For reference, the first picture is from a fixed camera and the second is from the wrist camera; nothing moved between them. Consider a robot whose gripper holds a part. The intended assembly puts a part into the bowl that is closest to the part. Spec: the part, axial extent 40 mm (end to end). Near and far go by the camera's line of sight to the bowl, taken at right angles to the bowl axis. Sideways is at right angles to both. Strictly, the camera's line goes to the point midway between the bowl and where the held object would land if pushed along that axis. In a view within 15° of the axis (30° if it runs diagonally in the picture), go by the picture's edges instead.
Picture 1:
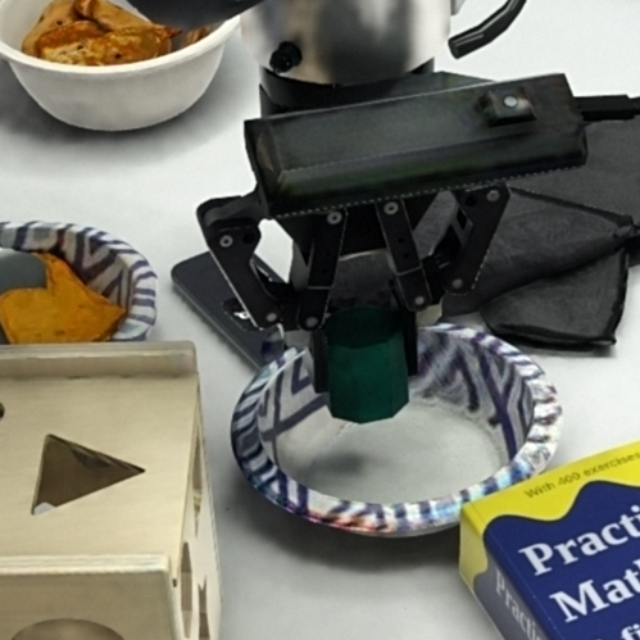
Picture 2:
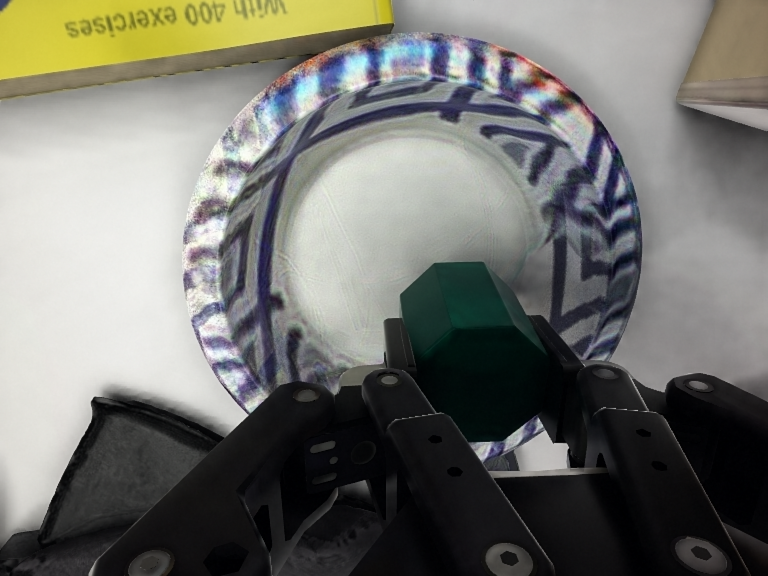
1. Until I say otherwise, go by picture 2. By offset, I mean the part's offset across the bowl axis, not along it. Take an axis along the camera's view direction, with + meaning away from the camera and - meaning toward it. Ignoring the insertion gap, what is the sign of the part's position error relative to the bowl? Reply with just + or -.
+
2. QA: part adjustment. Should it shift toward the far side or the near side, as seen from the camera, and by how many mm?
Near side, 11.9 mm
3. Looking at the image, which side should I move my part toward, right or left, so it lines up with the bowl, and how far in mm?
Left, 7.4 mm
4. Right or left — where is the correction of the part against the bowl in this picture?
Left
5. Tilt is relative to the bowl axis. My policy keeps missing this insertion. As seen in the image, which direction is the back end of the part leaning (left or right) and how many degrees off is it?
Left, 4 degrees
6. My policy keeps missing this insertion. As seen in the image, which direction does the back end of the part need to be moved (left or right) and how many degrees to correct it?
Right, 4 degrees
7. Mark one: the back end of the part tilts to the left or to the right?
left
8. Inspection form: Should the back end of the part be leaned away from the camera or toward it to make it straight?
The back end should be leaned 8° toward the camera.
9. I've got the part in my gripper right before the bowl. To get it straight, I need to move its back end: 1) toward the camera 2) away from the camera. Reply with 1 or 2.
1
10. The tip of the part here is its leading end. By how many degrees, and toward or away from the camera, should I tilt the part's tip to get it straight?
8 degrees, away from the camera.
